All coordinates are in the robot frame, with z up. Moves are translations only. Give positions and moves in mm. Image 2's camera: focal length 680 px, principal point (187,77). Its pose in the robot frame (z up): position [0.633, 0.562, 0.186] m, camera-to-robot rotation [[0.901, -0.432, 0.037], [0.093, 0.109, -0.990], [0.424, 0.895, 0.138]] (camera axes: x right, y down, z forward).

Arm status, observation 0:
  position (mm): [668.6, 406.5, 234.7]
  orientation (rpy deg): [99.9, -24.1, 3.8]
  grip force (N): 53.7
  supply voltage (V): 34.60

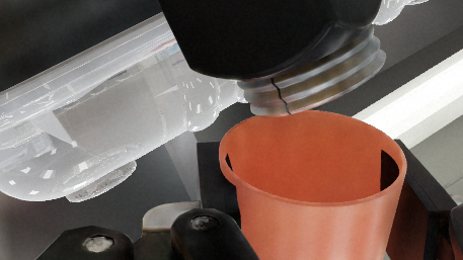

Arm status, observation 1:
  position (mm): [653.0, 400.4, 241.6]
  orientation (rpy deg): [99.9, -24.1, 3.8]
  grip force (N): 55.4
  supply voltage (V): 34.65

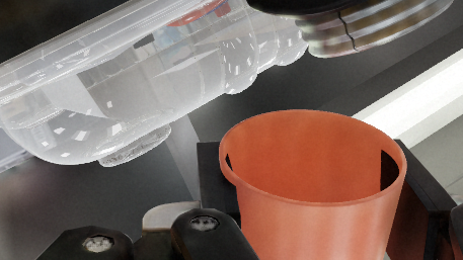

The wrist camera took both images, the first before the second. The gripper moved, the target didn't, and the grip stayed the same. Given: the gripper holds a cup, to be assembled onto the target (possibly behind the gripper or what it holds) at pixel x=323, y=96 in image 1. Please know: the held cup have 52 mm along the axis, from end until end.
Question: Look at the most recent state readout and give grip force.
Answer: 55.4 N

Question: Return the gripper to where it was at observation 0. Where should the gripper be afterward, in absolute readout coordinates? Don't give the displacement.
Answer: [668.6, 406.5, 234.7]

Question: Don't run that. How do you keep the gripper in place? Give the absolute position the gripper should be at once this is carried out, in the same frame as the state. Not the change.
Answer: [653.0, 400.4, 241.6]
